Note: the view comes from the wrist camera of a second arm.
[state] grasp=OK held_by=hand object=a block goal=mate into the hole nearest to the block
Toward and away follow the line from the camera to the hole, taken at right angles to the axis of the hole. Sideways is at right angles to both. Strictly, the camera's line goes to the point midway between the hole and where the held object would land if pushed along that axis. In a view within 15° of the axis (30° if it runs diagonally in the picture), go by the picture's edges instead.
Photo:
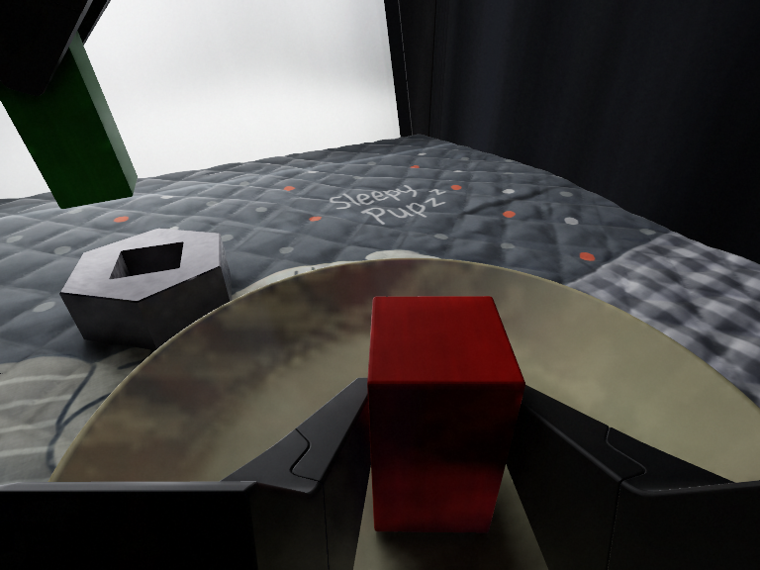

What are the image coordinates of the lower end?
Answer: (102, 192)
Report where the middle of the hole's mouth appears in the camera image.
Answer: (149, 259)
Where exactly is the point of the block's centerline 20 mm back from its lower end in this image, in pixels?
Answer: (81, 148)
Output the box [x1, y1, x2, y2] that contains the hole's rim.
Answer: [108, 241, 183, 279]
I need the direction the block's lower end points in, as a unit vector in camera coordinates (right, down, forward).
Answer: [0.05, 0.82, 0.58]
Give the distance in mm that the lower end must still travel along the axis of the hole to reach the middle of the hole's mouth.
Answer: 32 mm
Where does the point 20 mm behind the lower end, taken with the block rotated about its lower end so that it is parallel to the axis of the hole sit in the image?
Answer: (84, 148)
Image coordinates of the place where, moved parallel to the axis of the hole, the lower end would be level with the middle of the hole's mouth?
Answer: (127, 253)
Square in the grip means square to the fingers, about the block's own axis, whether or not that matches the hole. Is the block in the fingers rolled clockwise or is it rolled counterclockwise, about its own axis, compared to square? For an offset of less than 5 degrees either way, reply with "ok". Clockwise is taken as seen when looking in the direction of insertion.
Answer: ok
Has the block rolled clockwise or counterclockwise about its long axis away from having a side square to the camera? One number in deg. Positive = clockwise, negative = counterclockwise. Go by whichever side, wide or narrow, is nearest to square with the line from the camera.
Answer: 14
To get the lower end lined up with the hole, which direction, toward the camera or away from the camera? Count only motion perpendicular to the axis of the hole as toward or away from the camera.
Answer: Toward
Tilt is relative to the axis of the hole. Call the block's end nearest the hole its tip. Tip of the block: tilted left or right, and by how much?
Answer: Right by 3°
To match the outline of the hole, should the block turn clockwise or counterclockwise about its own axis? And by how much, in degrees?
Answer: 3 degrees clockwise
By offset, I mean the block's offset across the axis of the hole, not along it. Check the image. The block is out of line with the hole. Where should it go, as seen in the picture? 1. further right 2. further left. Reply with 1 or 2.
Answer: 1
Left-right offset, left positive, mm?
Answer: 8 mm
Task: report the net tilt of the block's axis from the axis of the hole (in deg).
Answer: 3
